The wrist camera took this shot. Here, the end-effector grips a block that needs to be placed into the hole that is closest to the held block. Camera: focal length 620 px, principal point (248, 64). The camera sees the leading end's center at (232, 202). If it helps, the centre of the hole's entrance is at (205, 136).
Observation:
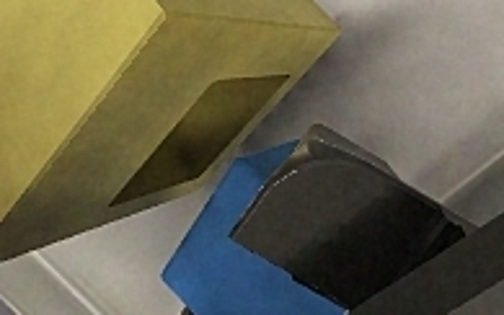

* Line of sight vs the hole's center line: 74°
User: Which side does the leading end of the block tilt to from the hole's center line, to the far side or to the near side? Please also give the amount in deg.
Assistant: 5° to the far side
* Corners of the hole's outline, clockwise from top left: (214, 79), (292, 74), (198, 178), (105, 209)
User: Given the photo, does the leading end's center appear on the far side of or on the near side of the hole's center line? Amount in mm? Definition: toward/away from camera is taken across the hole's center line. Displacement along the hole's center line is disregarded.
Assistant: Can't tell exactly from this view: probably between 5 mm to the far side and 15 mm to the far side. I'd look again from closer, or from another side.
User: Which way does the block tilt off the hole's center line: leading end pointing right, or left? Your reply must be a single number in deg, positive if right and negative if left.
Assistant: -8
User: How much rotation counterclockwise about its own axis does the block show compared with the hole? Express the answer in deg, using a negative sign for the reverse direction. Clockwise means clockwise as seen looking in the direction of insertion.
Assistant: 0
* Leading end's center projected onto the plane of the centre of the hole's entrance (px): (195, 156)
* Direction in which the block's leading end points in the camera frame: [-0.72, -0.58, 0.37]
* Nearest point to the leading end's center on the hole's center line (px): (244, 184)
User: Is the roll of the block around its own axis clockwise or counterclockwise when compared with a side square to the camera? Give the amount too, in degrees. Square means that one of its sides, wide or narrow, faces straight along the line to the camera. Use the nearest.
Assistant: 29° counterclockwise
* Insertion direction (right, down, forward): [-0.64, -0.70, 0.32]
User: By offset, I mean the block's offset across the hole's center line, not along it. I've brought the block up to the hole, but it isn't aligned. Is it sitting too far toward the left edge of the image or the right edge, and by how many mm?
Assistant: The left edge, 5 mm
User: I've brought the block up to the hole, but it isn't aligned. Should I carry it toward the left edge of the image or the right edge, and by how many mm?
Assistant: The right edge, 5 mm
